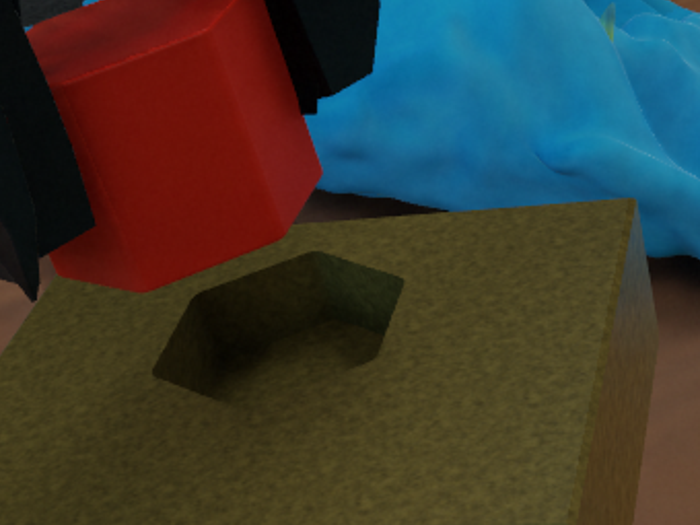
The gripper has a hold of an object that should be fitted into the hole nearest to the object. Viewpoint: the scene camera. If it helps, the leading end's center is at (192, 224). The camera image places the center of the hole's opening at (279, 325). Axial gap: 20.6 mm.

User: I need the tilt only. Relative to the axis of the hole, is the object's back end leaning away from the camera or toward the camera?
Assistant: Away
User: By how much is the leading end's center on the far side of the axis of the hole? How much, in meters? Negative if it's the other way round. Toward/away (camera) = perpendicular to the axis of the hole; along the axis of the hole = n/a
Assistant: -0.0038
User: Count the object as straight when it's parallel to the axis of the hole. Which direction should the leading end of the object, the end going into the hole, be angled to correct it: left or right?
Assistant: left
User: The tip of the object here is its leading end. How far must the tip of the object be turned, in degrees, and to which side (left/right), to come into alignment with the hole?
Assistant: 2 degrees, left
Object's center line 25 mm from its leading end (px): (118, 37)
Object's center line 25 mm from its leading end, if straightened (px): (126, 42)
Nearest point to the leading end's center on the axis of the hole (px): (235, 195)
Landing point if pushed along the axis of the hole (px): (239, 355)
